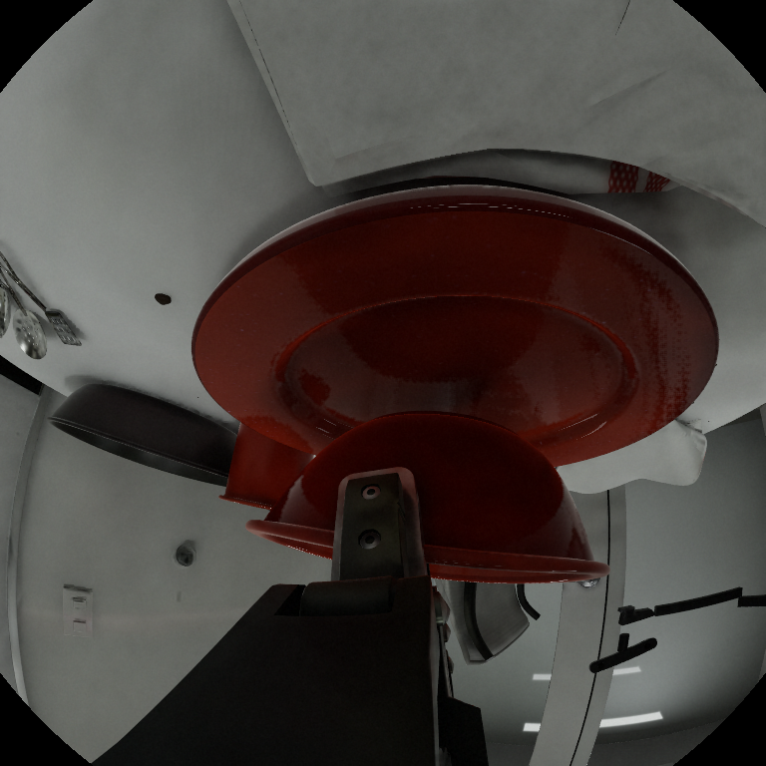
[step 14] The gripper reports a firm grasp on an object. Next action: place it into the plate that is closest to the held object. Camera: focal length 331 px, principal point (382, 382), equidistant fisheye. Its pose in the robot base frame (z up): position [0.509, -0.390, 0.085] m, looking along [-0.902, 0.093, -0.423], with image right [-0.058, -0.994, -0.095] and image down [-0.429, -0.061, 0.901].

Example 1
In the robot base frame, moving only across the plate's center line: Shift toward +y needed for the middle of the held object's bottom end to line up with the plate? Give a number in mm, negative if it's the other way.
-9.8

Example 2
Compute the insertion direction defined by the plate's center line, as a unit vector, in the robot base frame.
[0.00, 0.00, -1.00]

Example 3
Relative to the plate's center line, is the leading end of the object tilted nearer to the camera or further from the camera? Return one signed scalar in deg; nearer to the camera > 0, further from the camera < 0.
-10.3
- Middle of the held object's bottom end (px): (442, 457)

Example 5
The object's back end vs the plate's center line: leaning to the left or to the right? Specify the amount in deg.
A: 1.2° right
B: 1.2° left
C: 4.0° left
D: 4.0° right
C

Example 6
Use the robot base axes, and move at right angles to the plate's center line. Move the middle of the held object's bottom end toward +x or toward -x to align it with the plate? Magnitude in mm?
+x, 12.8 mm
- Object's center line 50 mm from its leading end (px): (428, 550)

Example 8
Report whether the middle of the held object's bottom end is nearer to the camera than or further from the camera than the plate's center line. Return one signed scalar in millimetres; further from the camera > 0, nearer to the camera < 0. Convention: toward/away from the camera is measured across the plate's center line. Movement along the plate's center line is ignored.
+11.3
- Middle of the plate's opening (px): (465, 424)
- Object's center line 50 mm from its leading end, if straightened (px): (436, 551)
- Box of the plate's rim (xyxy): [221, 235, 708, 469]
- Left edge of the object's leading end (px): (356, 447)

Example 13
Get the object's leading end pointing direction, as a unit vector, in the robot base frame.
[-0.17, -0.09, -0.98]
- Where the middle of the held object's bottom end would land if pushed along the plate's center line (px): (443, 431)
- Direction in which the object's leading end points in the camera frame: [0.20, -0.81, 0.56]
